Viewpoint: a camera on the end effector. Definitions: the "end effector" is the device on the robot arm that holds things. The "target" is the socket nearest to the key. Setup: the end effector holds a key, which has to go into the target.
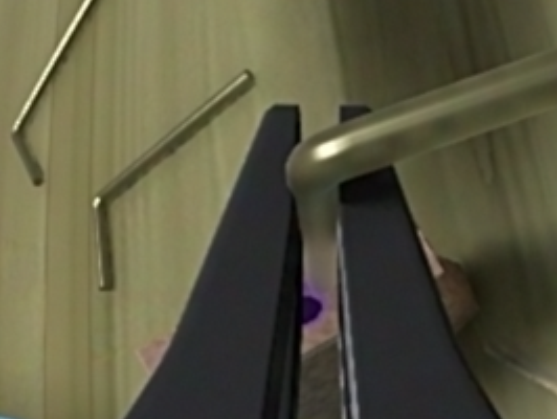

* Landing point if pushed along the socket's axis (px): [322, 282]

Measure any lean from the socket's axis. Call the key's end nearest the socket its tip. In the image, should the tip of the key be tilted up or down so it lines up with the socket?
up

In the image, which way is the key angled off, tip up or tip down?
Tip down
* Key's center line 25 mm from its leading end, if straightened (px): [319, 261]

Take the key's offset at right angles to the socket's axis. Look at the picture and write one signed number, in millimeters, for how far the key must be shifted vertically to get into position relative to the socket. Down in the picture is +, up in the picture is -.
+3 mm
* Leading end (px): [322, 279]
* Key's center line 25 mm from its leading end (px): [321, 253]
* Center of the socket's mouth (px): [300, 303]

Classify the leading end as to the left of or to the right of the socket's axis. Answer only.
Right

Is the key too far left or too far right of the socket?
right
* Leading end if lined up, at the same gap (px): [299, 301]
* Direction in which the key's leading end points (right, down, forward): [0.02, 0.28, 0.96]
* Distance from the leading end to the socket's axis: 5 mm
